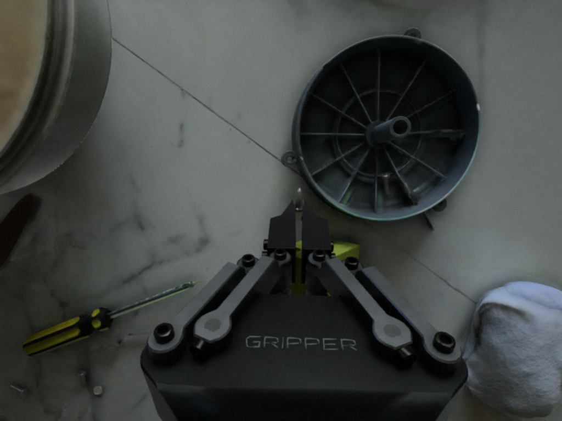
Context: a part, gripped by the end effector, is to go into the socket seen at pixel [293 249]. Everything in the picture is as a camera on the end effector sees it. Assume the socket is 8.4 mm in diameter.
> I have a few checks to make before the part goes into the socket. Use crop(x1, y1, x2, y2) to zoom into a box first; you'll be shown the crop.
crop(250, 180, 350, 280)
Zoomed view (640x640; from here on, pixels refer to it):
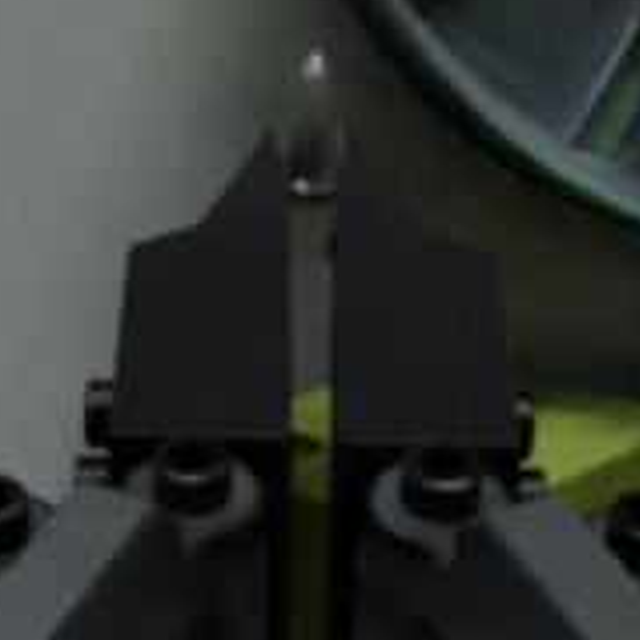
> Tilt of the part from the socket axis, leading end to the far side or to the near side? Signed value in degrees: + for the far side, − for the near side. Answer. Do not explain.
-2
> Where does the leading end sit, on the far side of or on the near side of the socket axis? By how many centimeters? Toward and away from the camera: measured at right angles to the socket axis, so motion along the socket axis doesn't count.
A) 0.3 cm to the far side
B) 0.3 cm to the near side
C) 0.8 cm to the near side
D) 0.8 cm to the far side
D
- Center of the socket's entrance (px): x=280, y=442
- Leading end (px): x=300, y=207
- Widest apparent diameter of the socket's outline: 91 px
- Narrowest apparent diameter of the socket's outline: 25 px
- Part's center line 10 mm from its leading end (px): x=311, y=104
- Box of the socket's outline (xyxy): [235, 430, 325, 456]
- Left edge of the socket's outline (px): x=234, y=439
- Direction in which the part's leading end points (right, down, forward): [-0.10, 0.99, 0.14]
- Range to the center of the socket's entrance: 19.5 cm
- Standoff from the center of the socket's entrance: 2.1 cm
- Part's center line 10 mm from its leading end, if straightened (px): x=307, y=104
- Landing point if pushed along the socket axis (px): x=284, y=420
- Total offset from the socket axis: 0.8 cm
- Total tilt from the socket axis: 3°
